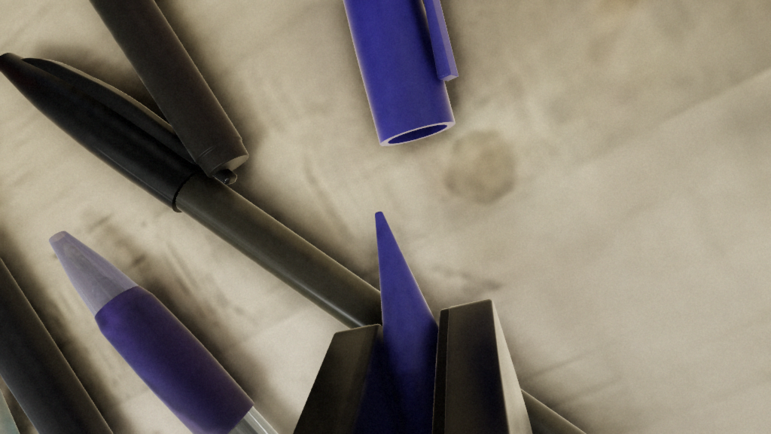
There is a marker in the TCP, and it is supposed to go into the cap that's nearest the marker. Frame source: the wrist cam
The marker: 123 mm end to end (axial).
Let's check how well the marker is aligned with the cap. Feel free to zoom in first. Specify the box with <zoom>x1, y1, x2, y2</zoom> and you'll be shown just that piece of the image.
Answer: <zoom>190, 50, 550, 410</zoom>
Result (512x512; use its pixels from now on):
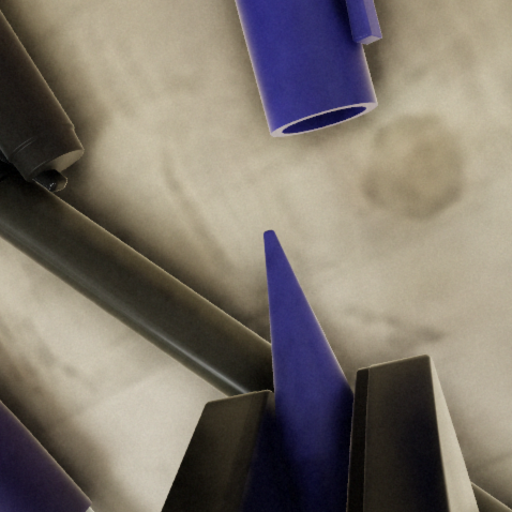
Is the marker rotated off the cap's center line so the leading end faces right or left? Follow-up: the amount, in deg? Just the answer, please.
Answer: 0°
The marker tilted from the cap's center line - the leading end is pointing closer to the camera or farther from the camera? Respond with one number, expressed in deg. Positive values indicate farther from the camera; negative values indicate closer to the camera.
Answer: 6
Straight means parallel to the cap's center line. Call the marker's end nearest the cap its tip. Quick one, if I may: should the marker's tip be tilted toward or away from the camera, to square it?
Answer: Toward
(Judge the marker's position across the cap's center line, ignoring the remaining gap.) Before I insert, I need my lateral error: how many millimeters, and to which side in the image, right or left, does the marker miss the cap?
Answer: 8.2 mm, left
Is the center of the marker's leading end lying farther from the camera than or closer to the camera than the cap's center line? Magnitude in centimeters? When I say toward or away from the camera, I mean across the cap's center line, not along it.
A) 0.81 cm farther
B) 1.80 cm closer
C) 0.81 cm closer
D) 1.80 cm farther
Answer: C
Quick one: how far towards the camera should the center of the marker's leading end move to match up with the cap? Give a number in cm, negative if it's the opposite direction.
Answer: -0.81
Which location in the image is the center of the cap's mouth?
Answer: (323, 120)
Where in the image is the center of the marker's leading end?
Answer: (268, 230)
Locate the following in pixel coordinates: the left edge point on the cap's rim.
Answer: (281, 132)
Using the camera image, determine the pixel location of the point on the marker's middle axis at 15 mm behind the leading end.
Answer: (309, 386)
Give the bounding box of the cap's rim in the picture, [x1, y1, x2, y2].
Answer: [281, 106, 366, 133]
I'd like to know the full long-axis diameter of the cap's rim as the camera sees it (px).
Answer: 88
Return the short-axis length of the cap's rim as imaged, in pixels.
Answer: 13
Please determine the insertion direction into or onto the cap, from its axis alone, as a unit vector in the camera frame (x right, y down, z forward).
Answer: [-0.26, -0.97, -0.02]
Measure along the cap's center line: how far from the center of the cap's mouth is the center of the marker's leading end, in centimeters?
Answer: 0.98 cm
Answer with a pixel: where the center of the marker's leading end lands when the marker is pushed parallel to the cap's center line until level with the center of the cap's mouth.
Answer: (241, 130)
